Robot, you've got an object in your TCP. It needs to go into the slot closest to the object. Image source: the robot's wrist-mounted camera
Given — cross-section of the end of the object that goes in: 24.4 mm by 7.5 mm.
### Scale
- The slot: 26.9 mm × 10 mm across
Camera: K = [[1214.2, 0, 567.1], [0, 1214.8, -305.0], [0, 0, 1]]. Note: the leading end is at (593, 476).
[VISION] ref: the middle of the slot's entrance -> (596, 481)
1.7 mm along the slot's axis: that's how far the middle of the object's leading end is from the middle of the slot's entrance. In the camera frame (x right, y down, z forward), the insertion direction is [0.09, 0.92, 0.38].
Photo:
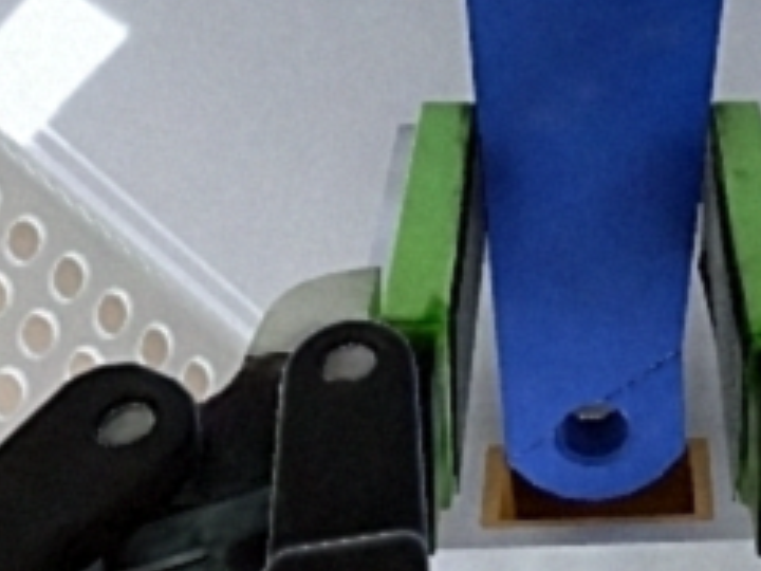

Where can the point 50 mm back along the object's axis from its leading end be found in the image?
(593, 182)
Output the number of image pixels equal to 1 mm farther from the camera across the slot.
7.0
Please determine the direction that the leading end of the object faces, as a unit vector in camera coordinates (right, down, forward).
[0.01, 0.95, 0.32]
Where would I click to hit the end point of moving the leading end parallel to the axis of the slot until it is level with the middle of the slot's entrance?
(594, 484)
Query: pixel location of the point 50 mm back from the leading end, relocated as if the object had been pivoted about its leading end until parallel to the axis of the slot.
(560, 202)
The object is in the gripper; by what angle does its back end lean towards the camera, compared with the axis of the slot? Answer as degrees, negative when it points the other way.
-3.1
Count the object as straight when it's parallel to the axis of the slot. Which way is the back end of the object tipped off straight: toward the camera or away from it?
The back end is tipped away from the camera.
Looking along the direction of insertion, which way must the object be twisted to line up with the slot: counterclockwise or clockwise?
clockwise
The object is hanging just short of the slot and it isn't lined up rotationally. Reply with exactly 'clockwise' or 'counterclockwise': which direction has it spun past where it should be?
counterclockwise
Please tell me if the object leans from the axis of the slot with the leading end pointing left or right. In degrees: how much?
left, 5.2 degrees
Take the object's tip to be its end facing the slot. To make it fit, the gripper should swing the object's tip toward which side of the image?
Right
